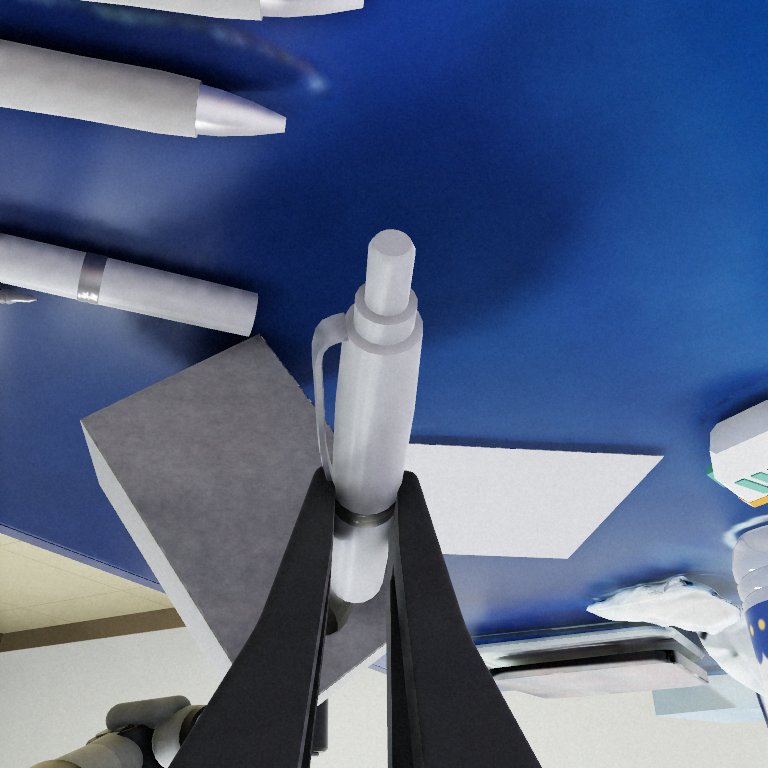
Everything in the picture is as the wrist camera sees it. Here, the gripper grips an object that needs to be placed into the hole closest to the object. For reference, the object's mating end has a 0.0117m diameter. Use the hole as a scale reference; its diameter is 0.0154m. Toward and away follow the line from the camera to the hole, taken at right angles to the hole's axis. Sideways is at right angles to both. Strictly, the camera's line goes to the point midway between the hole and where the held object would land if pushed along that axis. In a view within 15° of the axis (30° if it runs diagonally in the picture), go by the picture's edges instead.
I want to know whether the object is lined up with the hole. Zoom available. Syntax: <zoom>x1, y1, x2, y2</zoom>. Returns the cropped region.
<zoom>260, 470, 470, 680</zoom>
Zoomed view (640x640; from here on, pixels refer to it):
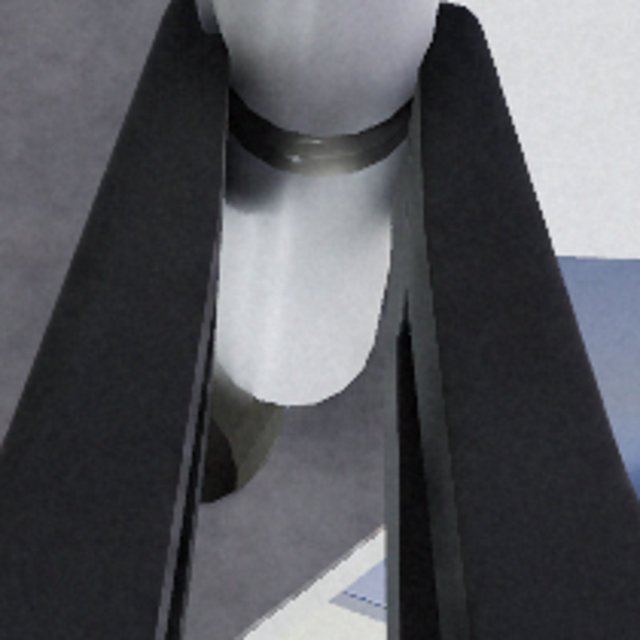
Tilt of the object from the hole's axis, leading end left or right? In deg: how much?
9 degrees right
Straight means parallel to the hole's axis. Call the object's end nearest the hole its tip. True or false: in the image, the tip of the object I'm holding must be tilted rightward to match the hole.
False
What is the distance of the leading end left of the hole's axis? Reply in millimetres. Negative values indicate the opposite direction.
-4.3
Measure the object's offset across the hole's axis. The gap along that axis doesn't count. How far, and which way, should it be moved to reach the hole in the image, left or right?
4.3 mm left
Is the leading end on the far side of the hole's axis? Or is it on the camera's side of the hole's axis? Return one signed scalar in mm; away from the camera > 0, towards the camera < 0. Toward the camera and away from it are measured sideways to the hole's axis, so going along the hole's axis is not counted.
2.2
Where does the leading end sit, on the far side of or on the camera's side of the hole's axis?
far side
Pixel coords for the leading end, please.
(292, 325)
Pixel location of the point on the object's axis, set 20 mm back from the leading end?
(303, 205)
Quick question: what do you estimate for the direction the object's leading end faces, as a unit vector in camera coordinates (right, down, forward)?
[-0.06, 0.58, 0.81]
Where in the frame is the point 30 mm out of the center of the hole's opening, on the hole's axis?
(243, 282)
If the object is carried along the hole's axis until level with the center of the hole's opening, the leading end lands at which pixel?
(247, 404)
